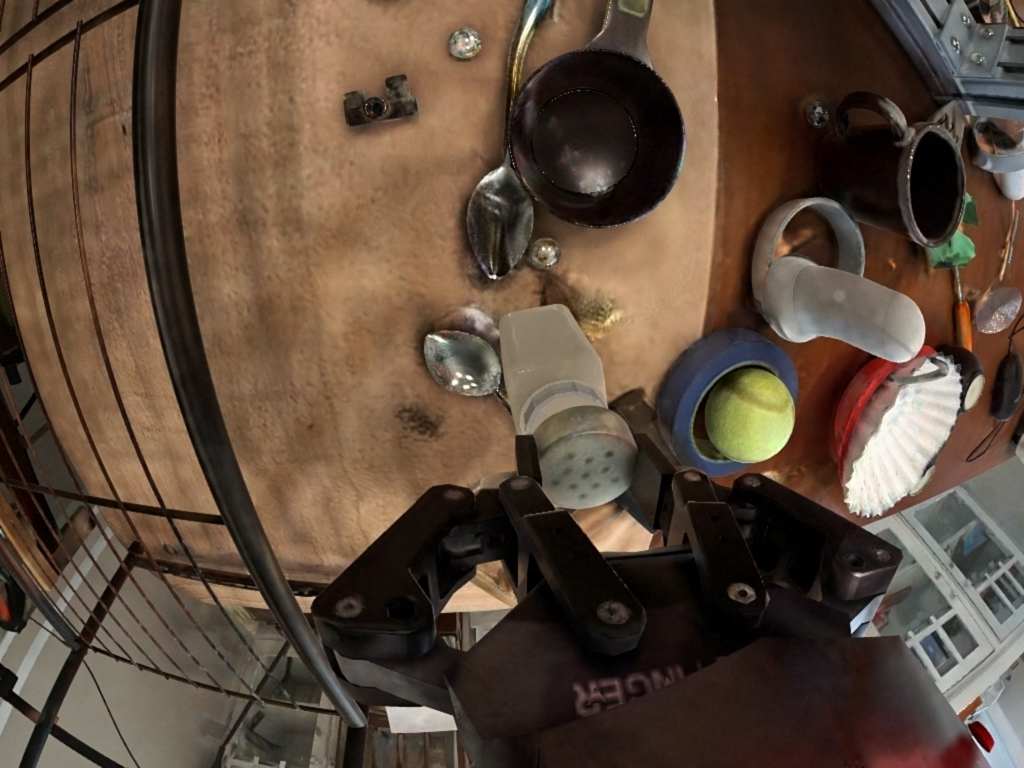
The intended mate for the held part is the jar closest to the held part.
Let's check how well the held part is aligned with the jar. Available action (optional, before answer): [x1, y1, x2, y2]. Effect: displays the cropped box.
[490, 360, 650, 520]
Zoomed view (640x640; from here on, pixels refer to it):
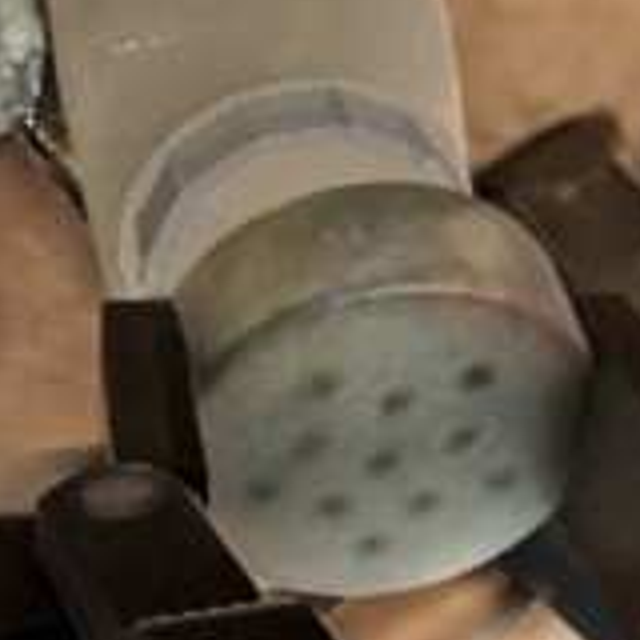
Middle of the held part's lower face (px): (357,345)
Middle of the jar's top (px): (314,279)
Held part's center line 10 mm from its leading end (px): (375,413)
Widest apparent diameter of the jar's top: 343 px
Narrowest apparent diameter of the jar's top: 281 px
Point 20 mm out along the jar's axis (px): (353,395)
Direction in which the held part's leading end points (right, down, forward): [-0.05, -0.53, 0.85]
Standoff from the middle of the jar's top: 10.3 mm
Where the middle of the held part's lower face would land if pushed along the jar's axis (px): (337,288)
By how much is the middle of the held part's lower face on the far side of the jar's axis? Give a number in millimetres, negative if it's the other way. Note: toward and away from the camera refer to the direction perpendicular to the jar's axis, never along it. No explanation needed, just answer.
+1.9
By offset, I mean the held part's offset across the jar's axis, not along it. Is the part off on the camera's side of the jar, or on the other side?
the other side
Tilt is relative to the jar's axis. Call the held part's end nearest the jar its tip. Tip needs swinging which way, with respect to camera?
Away from the camera.
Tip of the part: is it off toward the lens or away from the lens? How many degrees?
Toward the lens, 4°
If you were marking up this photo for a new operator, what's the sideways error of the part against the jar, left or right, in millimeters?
Right, 1.9 mm
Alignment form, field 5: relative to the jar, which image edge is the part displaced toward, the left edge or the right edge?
Right edge
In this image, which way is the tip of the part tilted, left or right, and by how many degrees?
Right, 3 degrees
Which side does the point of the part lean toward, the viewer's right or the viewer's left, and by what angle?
The viewer's right, 3°
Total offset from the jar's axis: 2.7 mm
